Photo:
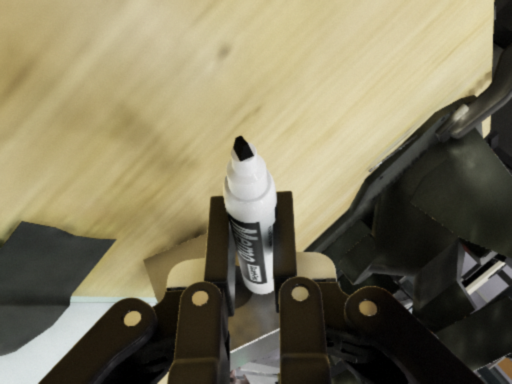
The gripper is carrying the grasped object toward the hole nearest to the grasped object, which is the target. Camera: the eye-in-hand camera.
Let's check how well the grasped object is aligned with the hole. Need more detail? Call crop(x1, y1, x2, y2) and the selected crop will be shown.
crop(160, 160, 340, 340)
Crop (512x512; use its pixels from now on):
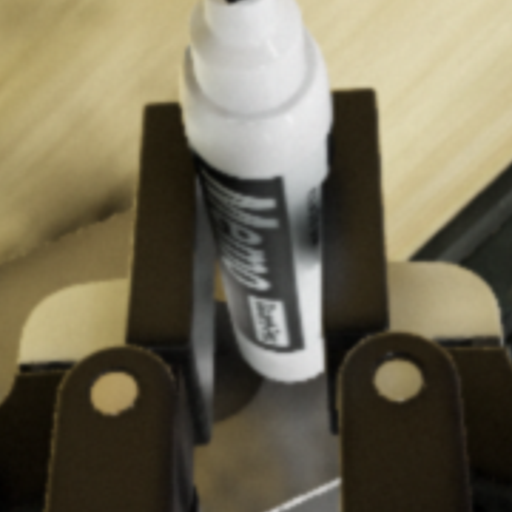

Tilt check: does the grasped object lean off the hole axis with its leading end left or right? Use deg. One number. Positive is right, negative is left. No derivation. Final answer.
1

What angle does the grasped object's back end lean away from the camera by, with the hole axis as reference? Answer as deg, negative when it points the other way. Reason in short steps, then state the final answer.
If it were straight, the grasped object would be seen about 21° from end-on
It's seen about 17° from end-on
Its back end leans 21 - 17 = 4° closer to the camera, so its leading end points farther from the camera
So: -4
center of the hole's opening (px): (201, 360)
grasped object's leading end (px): (290, 329)
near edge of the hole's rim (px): (212, 423)
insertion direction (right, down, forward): [0.05, 0.52, 0.85]
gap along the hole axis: 7.8 mm
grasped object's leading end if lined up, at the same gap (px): (197, 344)
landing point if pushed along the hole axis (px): (292, 345)
